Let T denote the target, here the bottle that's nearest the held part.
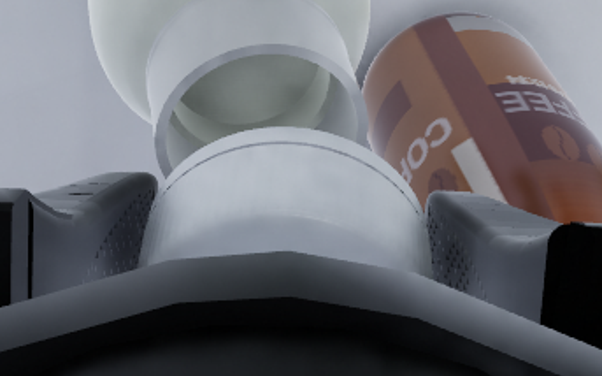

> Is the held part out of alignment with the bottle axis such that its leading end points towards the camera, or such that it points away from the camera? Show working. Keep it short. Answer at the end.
If it were straight, the held part would be seen about 43° from end-on
It's seen about 38° from end-on
Its rear end leans 43 - 38 = 5° towards the camera, so its leading end points away from the camera
Answer: Away

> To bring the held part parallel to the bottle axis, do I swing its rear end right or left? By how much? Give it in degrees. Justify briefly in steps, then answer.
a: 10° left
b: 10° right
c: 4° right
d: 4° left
Leading end at [286, 248]
10 mm back along its center line: [283, 296]
If it were straight, that would be at [299, 300]
The difference has a component of 14.1 px left
At about 7.75 px/mm, that's 14.1 / 7.75 = 1.8 mm
Its rear end leans asin(1.8 / 10) = 10° that way, so its leading end points right
Answer: b

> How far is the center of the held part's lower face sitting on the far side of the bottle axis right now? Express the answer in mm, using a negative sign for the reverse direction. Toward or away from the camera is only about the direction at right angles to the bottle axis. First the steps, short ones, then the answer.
Leading end at [286, 248], bottle at [262, 136]
Gap along the axis ≈ 22.7 mm
Pushed straight on, it lands at [263, 150]
Its miss has a component of 13.7 px away from the camera
Scale that way ≈ 5.19 px/mm
Offset = 13.7 / 5.19 = 2.6 mm
Answer: 2.6
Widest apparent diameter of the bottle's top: 216 px
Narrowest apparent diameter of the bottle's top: 174 px
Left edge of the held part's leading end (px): [150, 266]
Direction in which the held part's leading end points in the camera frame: [0.06, -0.46, 0.89]
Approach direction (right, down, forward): [-0.14, -0.52, 0.84]
